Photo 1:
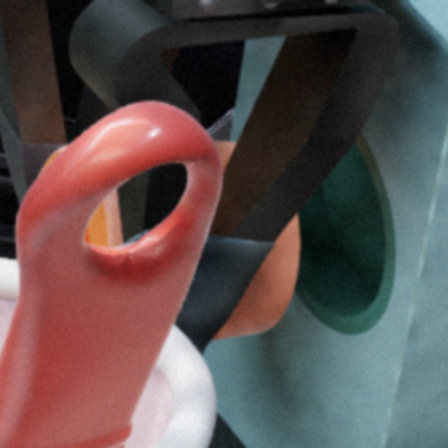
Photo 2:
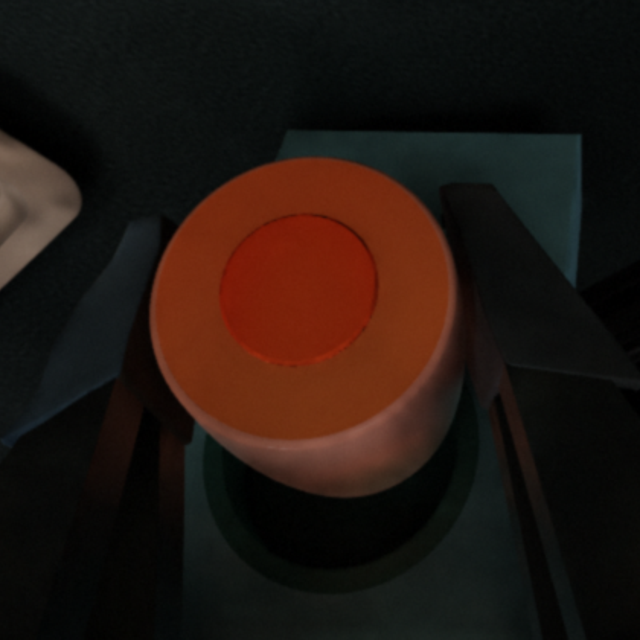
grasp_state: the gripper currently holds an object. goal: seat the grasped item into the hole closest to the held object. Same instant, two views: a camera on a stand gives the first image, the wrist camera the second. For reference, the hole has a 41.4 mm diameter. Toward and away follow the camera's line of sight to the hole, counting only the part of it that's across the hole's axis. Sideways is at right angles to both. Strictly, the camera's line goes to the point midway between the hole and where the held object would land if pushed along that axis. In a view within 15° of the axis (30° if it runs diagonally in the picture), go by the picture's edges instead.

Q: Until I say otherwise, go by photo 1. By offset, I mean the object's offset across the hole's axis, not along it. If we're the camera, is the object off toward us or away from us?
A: away from us
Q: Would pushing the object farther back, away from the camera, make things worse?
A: Yes
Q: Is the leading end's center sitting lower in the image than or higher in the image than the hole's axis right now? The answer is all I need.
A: Lower
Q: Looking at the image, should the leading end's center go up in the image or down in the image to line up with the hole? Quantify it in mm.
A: Up, 1.6 mm
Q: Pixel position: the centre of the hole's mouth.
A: [325, 211]
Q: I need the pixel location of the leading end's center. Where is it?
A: [256, 238]
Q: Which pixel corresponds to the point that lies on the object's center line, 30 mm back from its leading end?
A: [114, 242]
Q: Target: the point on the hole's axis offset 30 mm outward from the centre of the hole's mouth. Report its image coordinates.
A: [190, 247]
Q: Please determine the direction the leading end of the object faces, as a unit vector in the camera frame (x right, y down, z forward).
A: [0.88, -0.03, 0.48]
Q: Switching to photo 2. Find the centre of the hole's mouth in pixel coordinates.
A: [336, 438]
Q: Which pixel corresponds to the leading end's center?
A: [345, 379]
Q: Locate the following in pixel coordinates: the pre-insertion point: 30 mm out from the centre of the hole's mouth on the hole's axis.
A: [285, 358]
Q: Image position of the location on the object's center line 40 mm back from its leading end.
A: [297, 286]
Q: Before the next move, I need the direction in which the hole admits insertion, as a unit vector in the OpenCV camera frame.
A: [0.25, 0.61, 0.75]
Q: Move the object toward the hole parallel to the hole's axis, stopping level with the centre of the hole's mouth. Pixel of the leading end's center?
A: [362, 410]
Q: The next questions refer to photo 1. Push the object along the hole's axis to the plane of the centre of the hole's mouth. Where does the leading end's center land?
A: [312, 223]
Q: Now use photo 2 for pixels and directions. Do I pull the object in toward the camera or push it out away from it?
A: Pull it in toward the camera, 1.8 mm.
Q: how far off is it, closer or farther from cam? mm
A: farther, 1.8 mm
